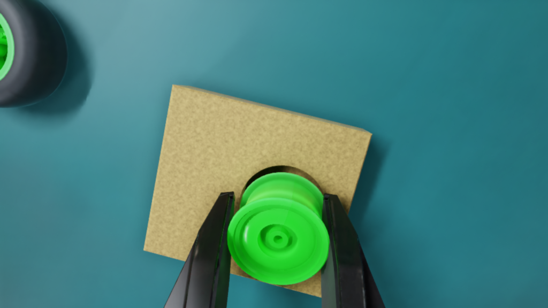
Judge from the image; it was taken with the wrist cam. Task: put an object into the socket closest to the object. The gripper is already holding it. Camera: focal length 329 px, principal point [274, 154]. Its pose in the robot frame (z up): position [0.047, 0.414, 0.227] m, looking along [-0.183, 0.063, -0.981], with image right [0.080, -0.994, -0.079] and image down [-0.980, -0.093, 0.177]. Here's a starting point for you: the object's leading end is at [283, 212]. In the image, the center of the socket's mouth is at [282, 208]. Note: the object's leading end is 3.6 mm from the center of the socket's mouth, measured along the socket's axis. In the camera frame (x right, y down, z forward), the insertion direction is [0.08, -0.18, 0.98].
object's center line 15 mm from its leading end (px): [279, 234]
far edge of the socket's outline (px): [276, 248]
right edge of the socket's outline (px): [325, 215]
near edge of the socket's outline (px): [288, 165]
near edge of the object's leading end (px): [289, 172]
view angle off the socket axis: 20°
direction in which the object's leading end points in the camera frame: [0.13, -0.35, 0.93]
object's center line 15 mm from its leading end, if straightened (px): [281, 227]
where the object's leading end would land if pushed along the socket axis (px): [283, 208]
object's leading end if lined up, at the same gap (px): [281, 211]
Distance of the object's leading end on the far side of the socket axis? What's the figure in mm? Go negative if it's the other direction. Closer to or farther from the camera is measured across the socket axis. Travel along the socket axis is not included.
0
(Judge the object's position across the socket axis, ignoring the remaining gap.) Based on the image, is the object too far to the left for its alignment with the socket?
No
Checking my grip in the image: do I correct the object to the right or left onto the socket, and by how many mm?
Left, 1 mm
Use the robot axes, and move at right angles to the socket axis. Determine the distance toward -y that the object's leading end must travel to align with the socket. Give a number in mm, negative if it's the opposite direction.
-1
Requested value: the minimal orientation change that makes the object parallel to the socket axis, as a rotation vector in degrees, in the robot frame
[2, 10, 0]
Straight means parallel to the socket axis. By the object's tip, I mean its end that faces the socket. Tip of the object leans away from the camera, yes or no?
No
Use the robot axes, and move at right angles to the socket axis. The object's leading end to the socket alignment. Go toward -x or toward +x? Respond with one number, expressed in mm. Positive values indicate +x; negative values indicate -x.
0
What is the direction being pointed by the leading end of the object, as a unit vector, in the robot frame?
[0.18, -0.03, -0.98]
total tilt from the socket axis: 11°
